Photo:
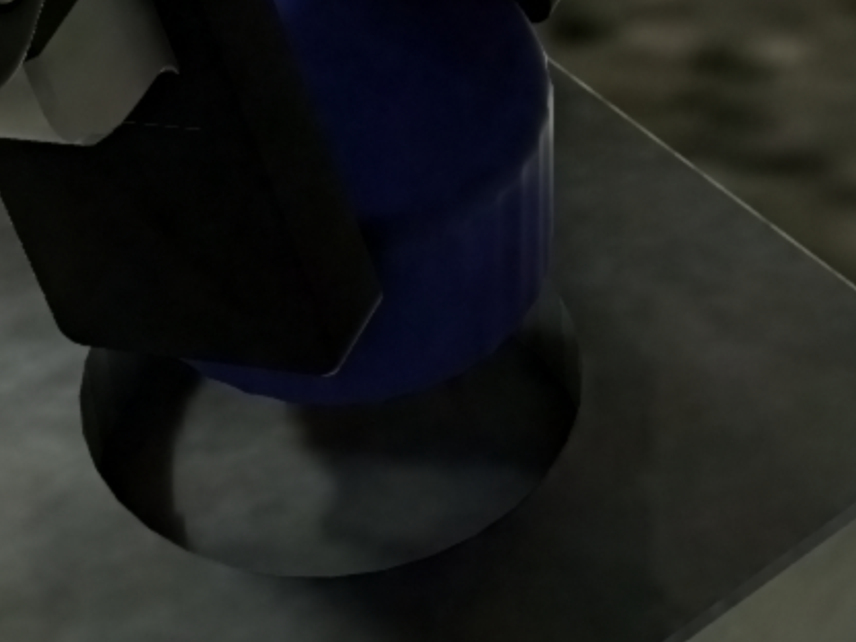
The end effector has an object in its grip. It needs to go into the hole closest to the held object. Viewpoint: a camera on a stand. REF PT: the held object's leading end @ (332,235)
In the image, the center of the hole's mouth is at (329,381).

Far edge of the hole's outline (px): (307,201)
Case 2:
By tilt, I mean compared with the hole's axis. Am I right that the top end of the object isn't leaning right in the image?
No
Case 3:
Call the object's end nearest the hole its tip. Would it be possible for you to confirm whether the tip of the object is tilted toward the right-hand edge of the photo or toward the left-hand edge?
It is tilted toward the left-hand edge.
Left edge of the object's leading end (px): (113,253)
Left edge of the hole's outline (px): (79,412)
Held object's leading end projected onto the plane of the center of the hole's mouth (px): (340,305)
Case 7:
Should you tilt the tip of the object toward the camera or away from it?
toward
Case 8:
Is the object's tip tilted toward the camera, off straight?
No.
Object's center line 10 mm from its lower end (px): (330,139)
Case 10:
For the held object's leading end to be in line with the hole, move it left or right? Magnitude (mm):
1 mm left
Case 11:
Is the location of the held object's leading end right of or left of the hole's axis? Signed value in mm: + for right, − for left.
1
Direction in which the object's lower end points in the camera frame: [0.07, 0.64, 0.77]
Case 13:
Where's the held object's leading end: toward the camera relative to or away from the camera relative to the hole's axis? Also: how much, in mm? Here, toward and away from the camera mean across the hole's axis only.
7 mm away
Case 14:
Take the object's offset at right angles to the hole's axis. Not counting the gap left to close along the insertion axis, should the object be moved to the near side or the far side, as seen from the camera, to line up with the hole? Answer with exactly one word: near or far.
near
